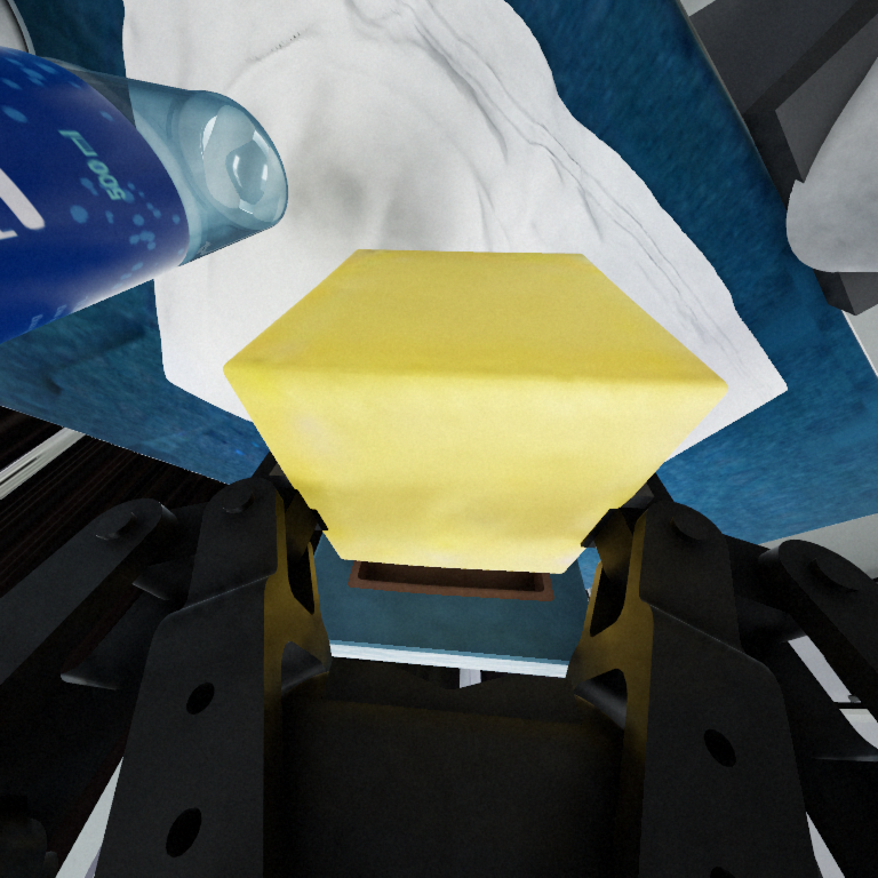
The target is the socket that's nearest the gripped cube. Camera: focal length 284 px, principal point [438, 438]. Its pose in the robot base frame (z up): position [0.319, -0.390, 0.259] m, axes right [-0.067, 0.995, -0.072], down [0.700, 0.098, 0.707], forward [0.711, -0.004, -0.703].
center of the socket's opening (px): [452, 504]
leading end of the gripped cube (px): [453, 478]
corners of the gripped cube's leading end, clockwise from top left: [384, 417], [529, 423], [564, 577], [340, 561]
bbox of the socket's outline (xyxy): [356, 445, 545, 594]
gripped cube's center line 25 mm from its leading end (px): [456, 434]
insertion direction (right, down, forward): [0.01, 0.71, 0.71]
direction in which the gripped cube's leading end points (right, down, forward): [0.00, 0.70, 0.71]
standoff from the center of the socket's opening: 31.4 mm
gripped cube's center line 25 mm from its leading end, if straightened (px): [455, 433]
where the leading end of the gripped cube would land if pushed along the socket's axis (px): [451, 518]
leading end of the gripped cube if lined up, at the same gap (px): [455, 464]

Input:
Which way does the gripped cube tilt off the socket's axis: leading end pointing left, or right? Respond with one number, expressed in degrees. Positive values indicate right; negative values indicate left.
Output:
-0.2

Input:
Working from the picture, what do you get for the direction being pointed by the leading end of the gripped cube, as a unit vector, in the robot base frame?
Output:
[1.00, 0.07, 0.00]

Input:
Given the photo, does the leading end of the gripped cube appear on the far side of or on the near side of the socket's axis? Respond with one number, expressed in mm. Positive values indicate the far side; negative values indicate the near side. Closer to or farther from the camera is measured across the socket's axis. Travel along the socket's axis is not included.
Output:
-7.6

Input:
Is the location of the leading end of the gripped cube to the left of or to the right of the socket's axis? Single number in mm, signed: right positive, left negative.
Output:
-0.3

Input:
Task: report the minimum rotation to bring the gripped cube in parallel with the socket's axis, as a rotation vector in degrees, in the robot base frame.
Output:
[0, 0, 0]

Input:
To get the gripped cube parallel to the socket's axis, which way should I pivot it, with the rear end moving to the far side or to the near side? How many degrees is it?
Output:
0.2° to the far side

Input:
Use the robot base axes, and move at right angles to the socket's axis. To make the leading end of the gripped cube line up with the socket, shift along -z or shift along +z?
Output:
-z

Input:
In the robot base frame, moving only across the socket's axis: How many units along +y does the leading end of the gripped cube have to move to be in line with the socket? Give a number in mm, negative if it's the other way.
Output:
0.3

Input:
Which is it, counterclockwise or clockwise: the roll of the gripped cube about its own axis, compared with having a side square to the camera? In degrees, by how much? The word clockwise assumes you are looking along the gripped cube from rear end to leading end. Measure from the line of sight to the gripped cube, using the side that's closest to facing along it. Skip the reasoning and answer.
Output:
0.8° counterclockwise
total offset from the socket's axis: 7.6 mm
